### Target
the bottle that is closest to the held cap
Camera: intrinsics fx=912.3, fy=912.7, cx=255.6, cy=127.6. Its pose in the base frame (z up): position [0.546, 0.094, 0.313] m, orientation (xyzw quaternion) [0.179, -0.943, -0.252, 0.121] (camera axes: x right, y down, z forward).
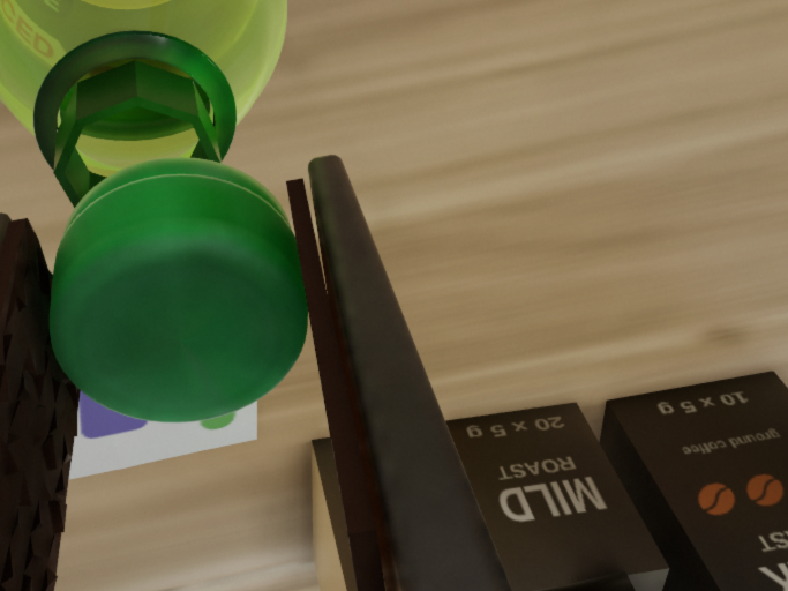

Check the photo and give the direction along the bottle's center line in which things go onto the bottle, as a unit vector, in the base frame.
[0.00, 0.00, -1.00]
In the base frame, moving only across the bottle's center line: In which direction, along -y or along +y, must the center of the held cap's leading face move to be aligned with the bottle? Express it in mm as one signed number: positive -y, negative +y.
-4
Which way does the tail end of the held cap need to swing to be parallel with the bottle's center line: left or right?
Right
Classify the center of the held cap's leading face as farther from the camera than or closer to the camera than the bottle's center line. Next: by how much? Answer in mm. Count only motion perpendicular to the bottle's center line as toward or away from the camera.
Closer, 2 mm
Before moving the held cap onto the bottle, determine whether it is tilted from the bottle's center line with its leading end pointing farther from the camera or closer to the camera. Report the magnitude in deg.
0°
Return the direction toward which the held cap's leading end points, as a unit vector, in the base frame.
[-0.05, -0.02, -1.00]
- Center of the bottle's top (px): (138, 169)
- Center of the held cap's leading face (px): (178, 253)
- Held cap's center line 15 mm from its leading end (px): (180, 339)
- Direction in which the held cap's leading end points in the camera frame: [-0.08, -0.52, 0.85]
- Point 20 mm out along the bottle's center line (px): (143, 255)
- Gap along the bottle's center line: 23 mm
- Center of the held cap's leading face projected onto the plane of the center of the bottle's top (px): (168, 153)
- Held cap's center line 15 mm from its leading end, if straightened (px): (187, 338)
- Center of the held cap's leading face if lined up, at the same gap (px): (144, 271)
